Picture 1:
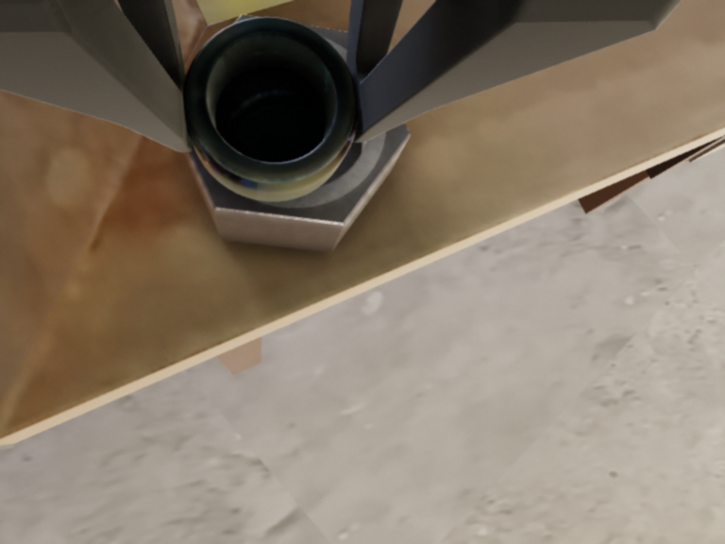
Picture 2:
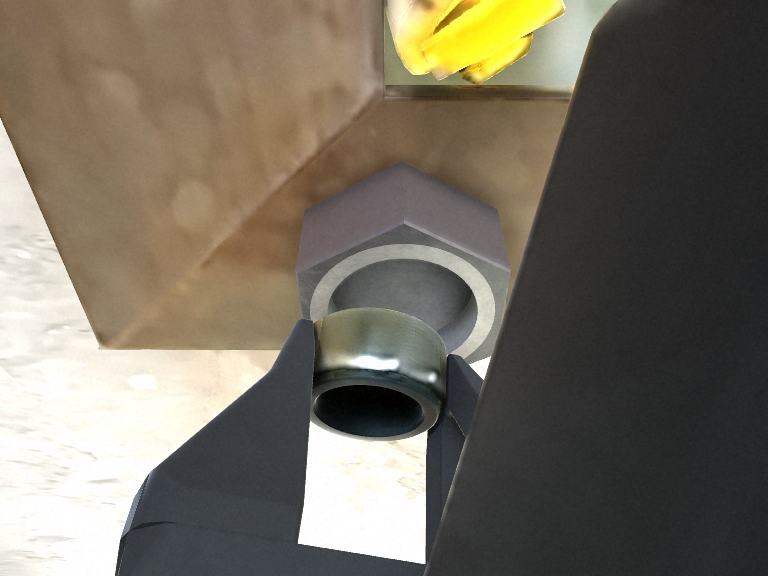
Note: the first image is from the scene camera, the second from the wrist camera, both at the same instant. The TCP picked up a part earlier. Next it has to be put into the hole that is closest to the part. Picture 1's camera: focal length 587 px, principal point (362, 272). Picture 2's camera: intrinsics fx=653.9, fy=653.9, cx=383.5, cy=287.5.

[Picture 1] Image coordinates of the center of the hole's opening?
(291, 115)
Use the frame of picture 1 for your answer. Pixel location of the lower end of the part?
(271, 123)
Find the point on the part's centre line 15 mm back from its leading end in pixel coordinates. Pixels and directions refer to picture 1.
(272, 102)
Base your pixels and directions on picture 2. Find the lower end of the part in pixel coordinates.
(374, 347)
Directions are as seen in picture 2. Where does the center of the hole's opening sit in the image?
(402, 316)
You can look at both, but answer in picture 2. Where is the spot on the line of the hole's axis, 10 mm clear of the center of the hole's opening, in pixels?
(403, 345)
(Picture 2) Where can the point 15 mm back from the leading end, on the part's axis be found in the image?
(369, 401)
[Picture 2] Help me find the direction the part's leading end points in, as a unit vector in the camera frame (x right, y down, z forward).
[0.07, -0.79, 0.61]
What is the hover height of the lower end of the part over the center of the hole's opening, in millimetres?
7.2 mm
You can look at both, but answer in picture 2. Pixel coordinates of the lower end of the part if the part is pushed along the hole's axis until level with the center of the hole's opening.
(375, 326)
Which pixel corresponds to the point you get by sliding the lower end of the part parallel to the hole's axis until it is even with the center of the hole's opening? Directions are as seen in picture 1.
(270, 137)
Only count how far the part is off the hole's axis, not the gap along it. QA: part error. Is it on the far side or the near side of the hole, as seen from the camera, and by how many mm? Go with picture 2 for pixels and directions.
Far side, 3.5 mm
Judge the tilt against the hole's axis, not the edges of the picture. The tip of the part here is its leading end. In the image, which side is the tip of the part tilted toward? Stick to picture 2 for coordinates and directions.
Right
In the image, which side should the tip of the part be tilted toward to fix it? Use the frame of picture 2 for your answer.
Left
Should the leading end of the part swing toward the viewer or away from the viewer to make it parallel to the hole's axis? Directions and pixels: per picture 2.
Away
